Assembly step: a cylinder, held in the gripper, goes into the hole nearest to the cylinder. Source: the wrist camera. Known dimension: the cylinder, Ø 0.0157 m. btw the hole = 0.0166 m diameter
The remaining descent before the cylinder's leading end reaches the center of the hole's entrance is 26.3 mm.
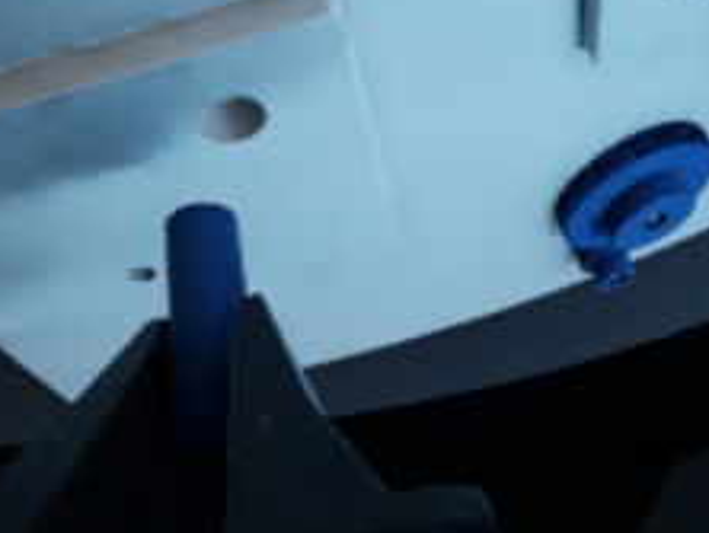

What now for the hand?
Tilt the cylinder's tail end 5° away from the camera, pivoting on its leading end. Move the cylinder 9.9 mm right and 1.2 mm towards the camera. Then slide it straight in.
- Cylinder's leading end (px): (201, 223)
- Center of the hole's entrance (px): (231, 121)
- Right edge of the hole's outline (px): (266, 115)
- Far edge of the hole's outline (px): (233, 143)
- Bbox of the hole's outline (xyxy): [195, 97, 266, 143]
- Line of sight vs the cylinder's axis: 52°
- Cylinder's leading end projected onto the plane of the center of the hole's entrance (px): (189, 130)
